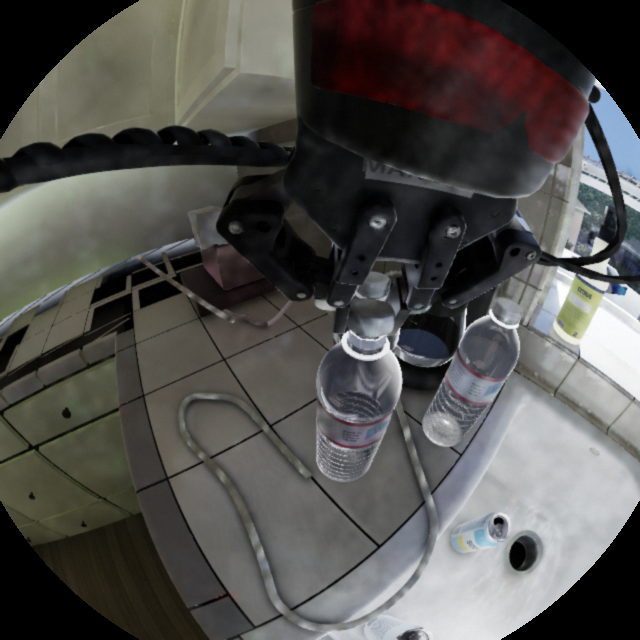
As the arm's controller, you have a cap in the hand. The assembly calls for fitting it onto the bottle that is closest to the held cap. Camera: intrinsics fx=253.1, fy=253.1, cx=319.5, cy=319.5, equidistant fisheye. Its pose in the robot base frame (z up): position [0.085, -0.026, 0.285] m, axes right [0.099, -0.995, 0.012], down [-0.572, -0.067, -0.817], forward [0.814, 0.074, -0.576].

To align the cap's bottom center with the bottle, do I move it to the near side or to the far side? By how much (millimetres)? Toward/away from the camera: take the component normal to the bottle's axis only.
Far side, 0.6 mm
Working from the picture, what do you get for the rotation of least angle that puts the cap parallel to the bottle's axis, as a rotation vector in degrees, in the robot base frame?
[-1, -8, 0]
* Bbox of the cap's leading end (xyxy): [344, 313, 393, 337]
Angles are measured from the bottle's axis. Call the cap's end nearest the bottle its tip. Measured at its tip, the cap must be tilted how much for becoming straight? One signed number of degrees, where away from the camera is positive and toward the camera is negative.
+7.6°
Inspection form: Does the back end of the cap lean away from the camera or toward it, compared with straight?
The back end leans 7.6° away from the camera.
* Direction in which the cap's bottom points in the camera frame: [-0.04, 0.88, 0.46]
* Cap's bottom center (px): (368, 324)
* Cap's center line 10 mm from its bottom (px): (370, 309)
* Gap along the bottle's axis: 4.0 mm
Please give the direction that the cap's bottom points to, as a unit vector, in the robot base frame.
[-0.13, 0.01, -0.99]
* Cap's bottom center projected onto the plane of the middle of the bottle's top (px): (368, 329)
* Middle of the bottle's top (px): (368, 328)
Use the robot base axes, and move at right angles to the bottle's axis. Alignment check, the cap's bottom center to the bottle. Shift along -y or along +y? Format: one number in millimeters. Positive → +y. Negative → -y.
0.0
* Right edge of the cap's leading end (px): (393, 327)
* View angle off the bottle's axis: 53.7°
